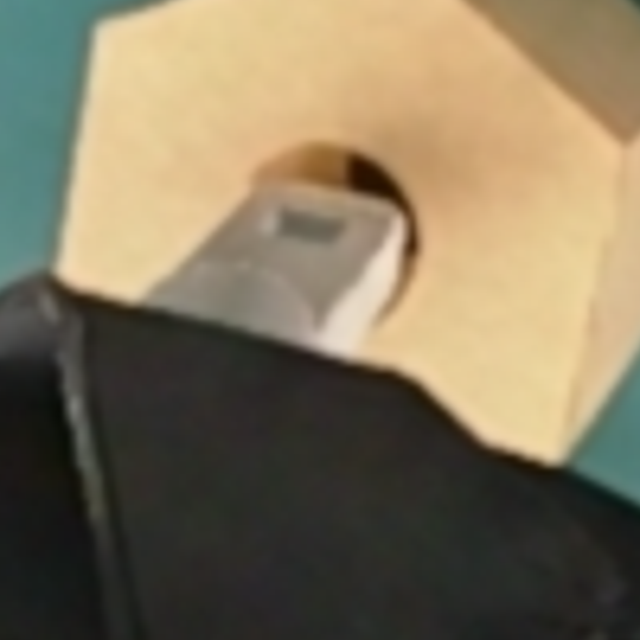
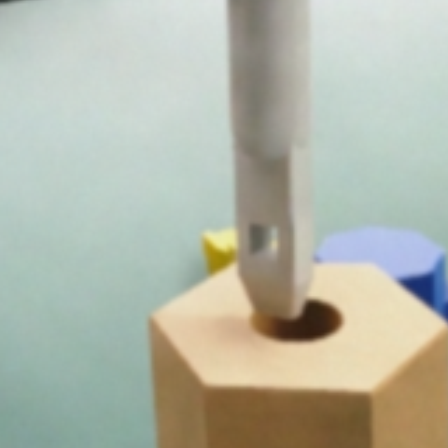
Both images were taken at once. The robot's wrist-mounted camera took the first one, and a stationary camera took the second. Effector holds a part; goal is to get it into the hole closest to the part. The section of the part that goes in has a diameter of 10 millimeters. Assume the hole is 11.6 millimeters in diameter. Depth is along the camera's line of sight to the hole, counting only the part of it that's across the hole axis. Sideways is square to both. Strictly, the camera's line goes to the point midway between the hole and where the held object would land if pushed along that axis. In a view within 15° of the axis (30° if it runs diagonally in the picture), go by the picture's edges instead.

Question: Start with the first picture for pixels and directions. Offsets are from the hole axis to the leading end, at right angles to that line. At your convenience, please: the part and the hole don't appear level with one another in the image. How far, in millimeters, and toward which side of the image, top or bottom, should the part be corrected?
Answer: Toward the bottom, 0.9 mm
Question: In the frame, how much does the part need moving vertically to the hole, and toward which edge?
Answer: 0.9 mm, toward the bottom edge
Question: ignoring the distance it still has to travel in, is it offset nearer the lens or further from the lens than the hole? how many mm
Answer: nearer the lens, 2.6 mm
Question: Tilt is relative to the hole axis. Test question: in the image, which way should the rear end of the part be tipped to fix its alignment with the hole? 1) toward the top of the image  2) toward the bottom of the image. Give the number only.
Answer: 1
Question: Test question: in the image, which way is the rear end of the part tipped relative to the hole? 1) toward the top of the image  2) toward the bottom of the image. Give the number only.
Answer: 2
